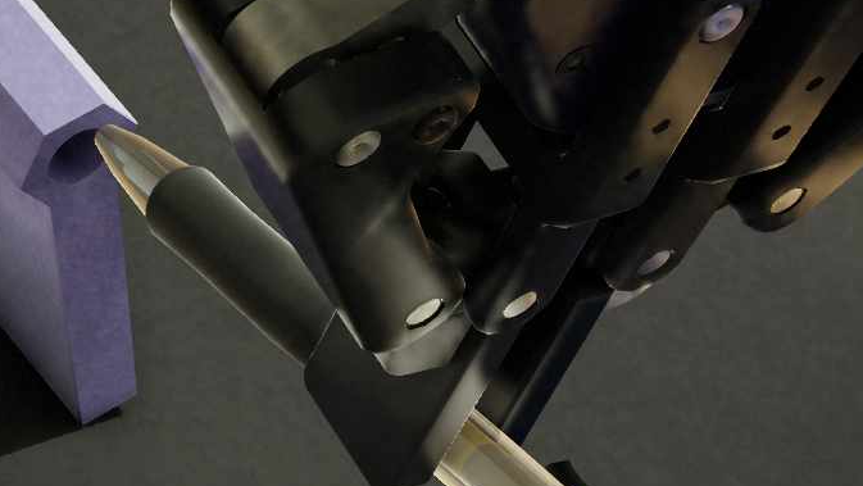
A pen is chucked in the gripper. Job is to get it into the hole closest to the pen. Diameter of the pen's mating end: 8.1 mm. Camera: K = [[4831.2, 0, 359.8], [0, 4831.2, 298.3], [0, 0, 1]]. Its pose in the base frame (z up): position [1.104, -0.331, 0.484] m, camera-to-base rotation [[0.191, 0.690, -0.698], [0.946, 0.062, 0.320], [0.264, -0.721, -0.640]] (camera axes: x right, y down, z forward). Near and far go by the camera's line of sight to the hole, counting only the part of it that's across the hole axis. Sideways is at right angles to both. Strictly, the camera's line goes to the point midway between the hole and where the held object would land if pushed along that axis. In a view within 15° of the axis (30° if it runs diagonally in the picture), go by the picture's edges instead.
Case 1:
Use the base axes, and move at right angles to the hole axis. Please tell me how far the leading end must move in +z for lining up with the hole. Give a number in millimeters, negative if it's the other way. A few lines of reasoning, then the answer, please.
Move right ≈ -4.6 mm, along [-0.32, 0.69, 0.65]
Move away from the camera ≈ 1.5 mm, along [-0.27, 0.59, -0.76]
z: -4.6 × 0.65 + 1.5 × -0.76 = -4.1 mm
So: -4.1
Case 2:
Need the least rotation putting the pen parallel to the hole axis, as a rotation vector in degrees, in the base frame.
[-4, 9, 0]
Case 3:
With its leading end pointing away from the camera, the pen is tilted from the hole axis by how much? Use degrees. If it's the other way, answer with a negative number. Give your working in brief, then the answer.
Leading end at [105, 135]
50 mm back along its center line: [324, 327]
If it were straight, that would be at [310, 376]
The difference has a component of 24.1 px toward the camera
At about 3.81 px/mm, that's 24.1 / 3.81 = 6.3 mm
Its rear end leans asin(6.3 / 50) = 7° that way, so its leading end points away from the camera
So: 7
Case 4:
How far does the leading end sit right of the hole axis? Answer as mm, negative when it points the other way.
4.6
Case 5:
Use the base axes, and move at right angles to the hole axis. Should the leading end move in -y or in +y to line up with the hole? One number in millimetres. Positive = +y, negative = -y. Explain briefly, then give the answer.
Move right ≈ -4.6 mm, along [-0.32, 0.69, 0.65]
Move away from the camera ≈ 1.5 mm, along [-0.27, 0.59, -0.76]
y: -4.6 × 0.69 + 1.5 × 0.59 = -2.3 mm
So: -2.3
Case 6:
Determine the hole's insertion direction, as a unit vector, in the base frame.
[-0.91, -0.42, 0.00]
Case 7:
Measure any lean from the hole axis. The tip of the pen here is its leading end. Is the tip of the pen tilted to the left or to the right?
The tip is tilted to the left.
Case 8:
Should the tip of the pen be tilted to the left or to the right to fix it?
The tip should be tilted to the right.
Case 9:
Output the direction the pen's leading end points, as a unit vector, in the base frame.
[-0.90, -0.41, -0.17]
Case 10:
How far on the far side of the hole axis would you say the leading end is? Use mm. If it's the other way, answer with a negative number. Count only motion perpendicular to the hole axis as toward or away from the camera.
-1.5
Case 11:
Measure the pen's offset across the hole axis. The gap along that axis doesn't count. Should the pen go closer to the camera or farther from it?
Farther
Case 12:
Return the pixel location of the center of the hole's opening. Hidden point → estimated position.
[79, 156]
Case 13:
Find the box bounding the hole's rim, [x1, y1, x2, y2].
[47, 128, 110, 185]
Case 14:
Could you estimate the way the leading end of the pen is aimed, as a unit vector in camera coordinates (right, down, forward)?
[-0.60, -0.52, 0.60]
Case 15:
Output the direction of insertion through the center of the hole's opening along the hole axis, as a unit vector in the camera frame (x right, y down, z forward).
[-0.57, -0.65, 0.50]
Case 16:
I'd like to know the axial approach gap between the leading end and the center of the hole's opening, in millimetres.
1.1 mm
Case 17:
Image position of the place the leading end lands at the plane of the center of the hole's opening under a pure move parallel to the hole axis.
[101, 130]
